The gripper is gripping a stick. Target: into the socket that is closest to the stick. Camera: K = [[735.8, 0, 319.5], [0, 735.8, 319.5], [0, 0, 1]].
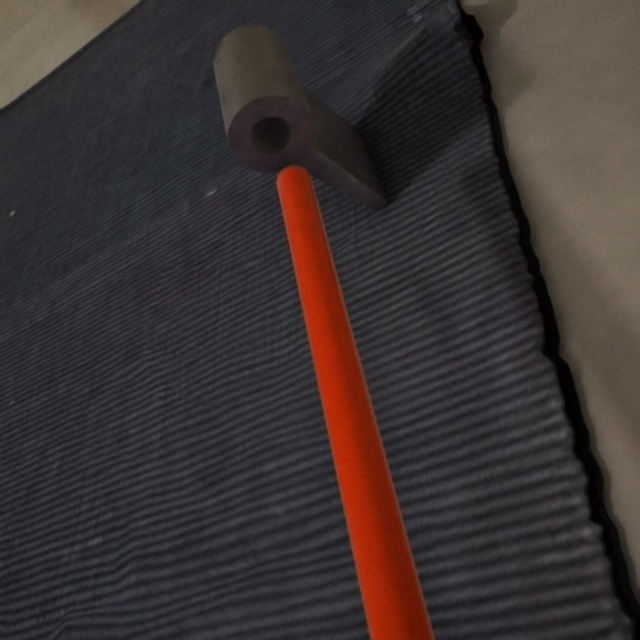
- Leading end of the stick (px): x=293, y=179
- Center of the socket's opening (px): x=271, y=135
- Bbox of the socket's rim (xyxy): [250, 116, 292, 154]
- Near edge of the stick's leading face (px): x=289, y=165
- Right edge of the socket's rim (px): x=292, y=130
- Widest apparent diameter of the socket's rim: 43 px
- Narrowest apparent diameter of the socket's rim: 37 px
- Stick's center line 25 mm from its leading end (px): x=309, y=245
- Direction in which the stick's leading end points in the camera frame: [-0.16, -0.69, 0.71]
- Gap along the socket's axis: 13.8 mm
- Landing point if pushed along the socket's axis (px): x=284, y=148

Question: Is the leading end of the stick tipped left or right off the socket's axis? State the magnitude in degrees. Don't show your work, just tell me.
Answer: 1.4 deg right

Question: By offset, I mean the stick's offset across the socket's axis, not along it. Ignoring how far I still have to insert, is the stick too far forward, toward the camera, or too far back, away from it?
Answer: It's too far back.

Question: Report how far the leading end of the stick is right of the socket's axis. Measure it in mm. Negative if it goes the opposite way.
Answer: 2.3

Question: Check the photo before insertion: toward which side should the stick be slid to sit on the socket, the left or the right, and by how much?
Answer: The left, 2.3 mm

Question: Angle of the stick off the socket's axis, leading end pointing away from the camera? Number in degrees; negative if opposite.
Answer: 0.7

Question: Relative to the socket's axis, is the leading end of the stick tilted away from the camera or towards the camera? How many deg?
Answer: 0.7 deg away
